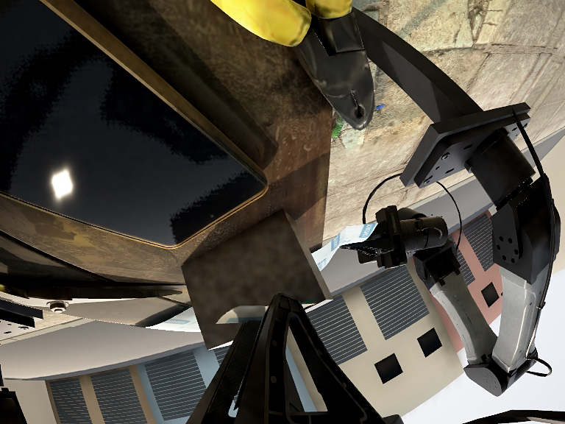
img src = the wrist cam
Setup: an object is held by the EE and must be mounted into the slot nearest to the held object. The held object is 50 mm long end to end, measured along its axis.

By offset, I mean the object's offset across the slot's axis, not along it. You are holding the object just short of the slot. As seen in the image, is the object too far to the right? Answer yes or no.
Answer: Yes
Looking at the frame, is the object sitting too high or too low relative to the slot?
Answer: Too low
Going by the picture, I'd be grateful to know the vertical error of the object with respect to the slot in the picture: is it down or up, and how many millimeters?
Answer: Down, 1.9 mm
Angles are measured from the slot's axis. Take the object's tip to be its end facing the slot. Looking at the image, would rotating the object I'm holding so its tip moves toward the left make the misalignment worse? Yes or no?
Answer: No
